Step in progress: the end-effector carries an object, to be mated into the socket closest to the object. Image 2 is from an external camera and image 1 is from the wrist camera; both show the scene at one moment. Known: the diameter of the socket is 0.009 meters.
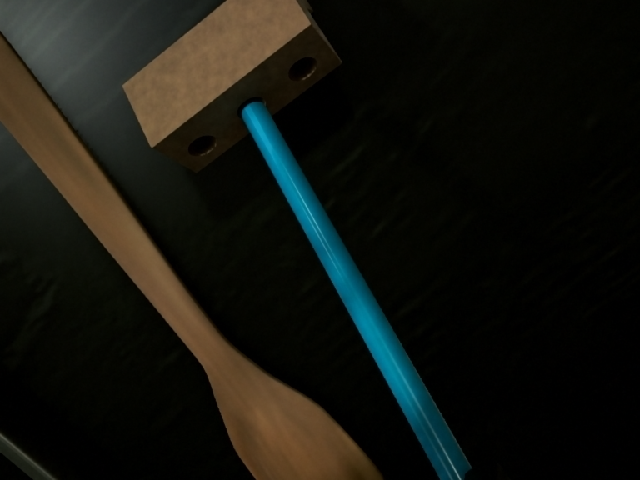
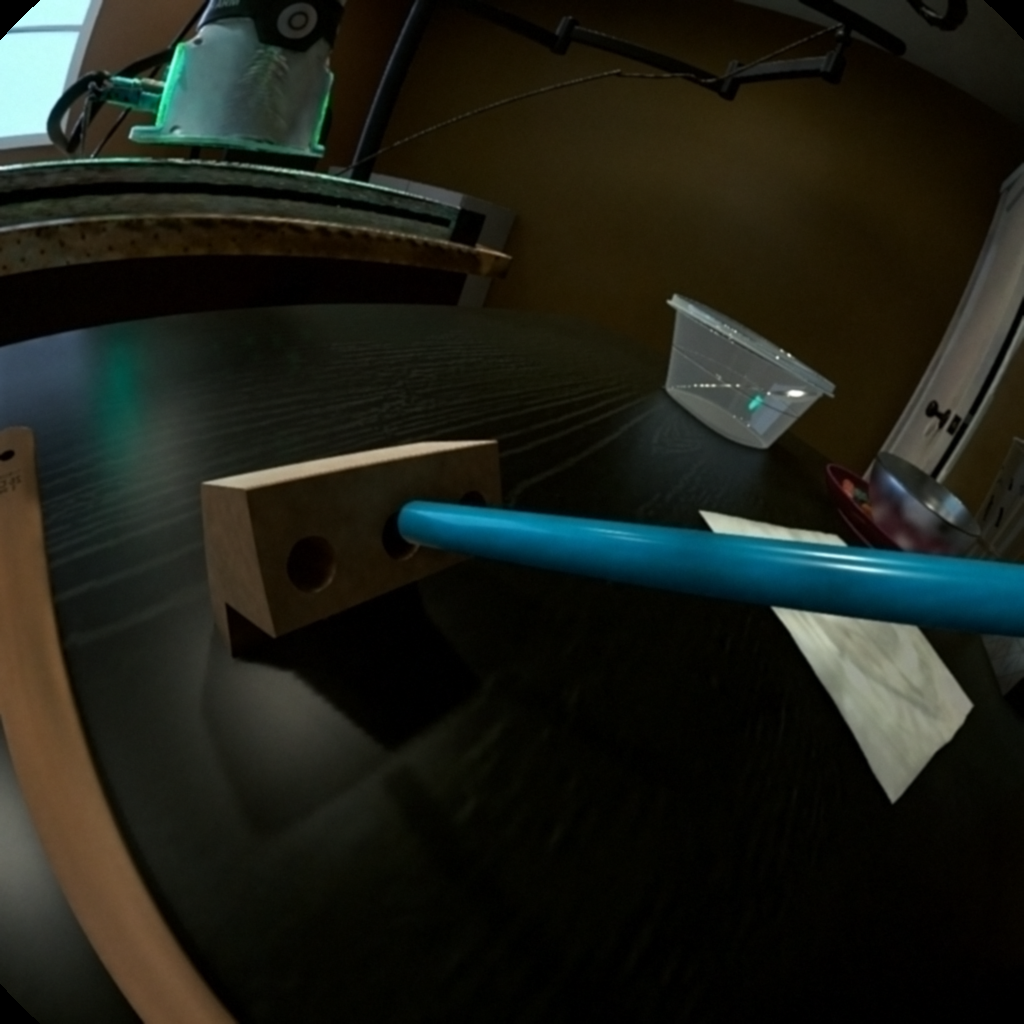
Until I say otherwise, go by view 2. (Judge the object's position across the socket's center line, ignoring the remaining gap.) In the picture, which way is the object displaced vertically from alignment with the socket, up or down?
Up
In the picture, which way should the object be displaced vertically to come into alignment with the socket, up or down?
Down
